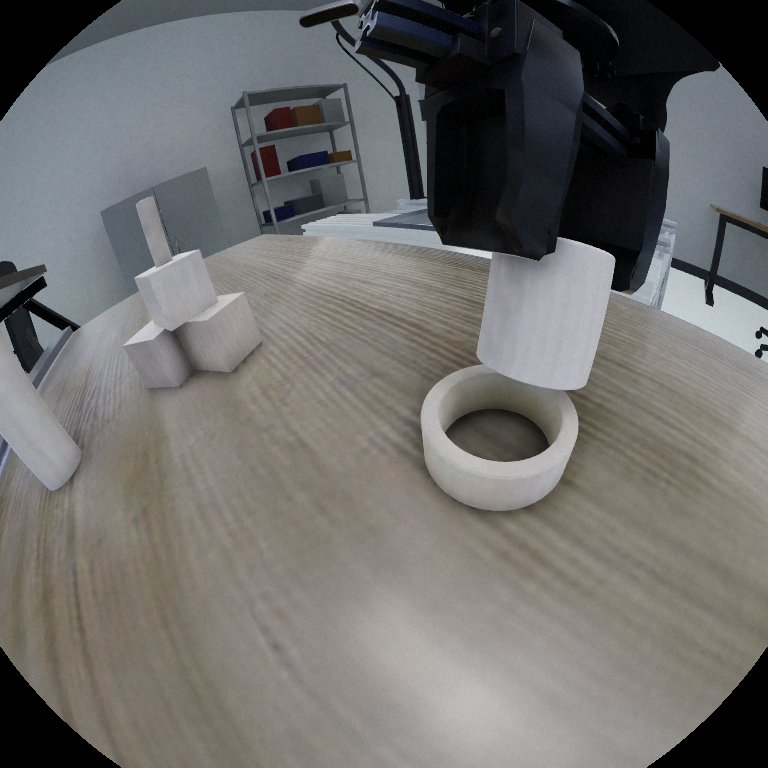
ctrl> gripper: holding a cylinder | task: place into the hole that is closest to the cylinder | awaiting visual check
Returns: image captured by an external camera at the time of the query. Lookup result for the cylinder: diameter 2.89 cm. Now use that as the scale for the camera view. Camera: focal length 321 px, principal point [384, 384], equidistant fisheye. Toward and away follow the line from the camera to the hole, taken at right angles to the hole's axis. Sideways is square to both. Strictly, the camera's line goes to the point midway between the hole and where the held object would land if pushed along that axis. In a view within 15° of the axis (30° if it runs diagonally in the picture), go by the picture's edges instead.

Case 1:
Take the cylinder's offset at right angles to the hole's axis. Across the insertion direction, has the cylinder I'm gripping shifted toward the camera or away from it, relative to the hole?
It has shifted away from the camera.
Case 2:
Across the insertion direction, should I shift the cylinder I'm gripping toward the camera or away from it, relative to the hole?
I should shift it toward the camera.
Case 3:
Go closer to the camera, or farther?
Closer.
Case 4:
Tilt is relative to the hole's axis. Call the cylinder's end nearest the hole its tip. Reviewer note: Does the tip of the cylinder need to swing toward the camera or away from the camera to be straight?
The tip needs to swing 18.2° away from the camera.
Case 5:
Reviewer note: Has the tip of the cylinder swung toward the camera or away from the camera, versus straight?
The tip has swung 18.2° toward the camera.
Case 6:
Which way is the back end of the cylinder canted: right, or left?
It's canted right.
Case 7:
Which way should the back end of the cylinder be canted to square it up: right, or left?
It should be canted left.
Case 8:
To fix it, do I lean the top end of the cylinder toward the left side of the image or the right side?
Left side
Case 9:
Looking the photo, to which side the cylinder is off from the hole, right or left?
Right
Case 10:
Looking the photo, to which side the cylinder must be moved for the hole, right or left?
Left
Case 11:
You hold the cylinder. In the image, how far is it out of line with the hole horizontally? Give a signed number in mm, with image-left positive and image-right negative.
-6 mm
